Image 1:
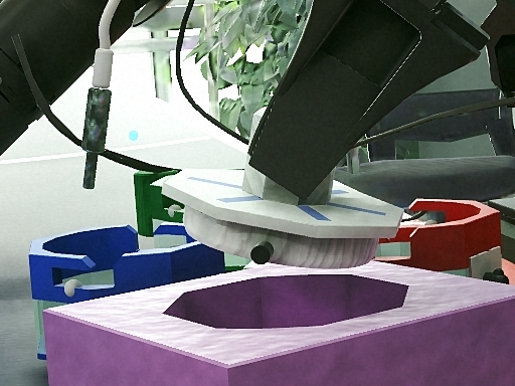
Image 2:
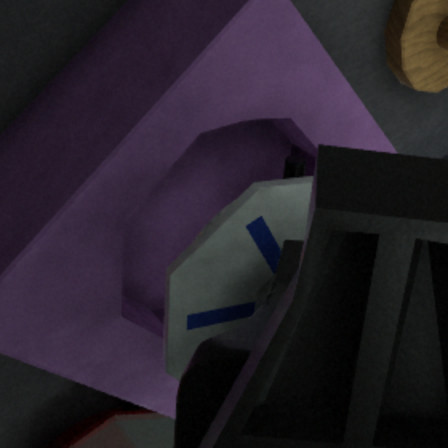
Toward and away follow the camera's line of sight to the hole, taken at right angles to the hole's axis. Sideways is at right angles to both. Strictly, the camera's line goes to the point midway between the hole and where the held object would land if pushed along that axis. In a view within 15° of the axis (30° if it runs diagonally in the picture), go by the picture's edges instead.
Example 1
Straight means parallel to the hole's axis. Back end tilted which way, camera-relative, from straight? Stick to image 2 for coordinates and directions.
Toward the camera.
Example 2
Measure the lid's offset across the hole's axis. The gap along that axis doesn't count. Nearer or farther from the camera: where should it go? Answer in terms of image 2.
nearer
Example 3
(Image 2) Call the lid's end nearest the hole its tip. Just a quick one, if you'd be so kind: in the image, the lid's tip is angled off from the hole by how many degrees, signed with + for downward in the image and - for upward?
-8.8°
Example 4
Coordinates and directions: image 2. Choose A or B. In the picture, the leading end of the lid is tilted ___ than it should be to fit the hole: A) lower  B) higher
B
